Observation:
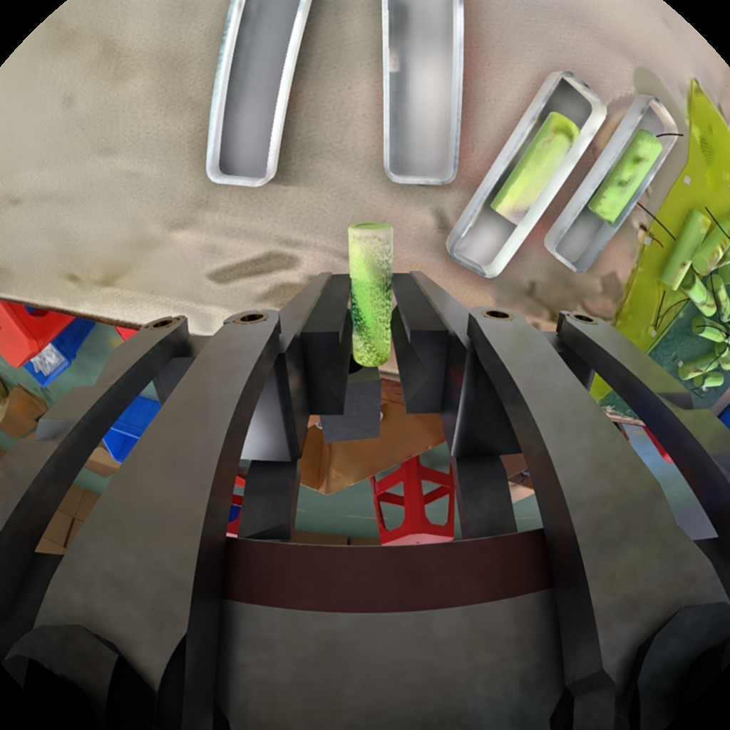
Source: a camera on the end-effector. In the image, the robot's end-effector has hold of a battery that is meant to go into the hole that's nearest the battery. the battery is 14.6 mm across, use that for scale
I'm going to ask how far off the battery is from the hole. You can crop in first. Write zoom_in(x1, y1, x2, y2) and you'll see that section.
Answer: zoom_in(240, 200, 460, 420)
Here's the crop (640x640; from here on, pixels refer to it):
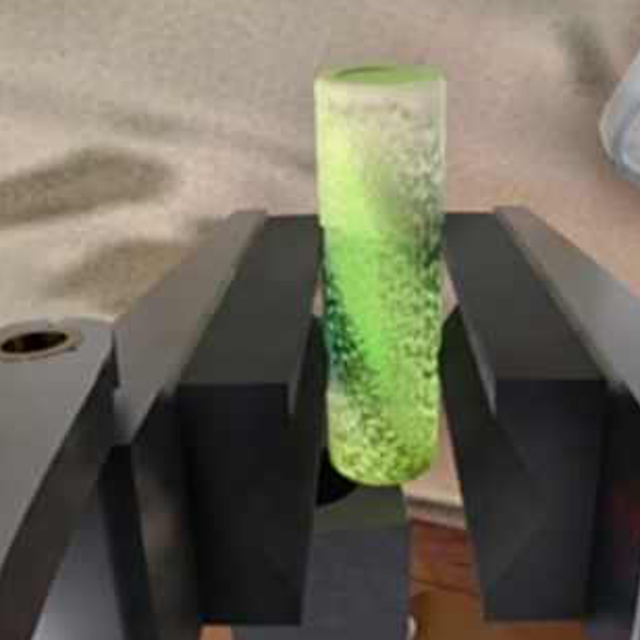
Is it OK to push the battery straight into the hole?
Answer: Not yet. Tilt the battery's back end 8.3° closer to the camera, pivoting on its leading end. Shift the battery 11 mm left and 6 mm farther from the camera. Then slide it straight in.
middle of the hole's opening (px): (307, 466)
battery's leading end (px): (383, 456)
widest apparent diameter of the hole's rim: 116 px
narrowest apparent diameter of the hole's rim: 79 px
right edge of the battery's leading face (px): (437, 454)
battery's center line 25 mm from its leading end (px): (382, 289)
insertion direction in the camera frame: [0.02, 0.72, 0.69]
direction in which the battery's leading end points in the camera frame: [0.02, 0.81, 0.58]
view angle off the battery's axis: 55.8°
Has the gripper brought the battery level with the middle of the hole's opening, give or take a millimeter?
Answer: no
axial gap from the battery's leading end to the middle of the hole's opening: 7 mm
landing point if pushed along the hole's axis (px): (383, 491)
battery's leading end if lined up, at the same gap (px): (305, 432)
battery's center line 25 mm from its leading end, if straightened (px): (382, 303)
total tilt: 8.3°
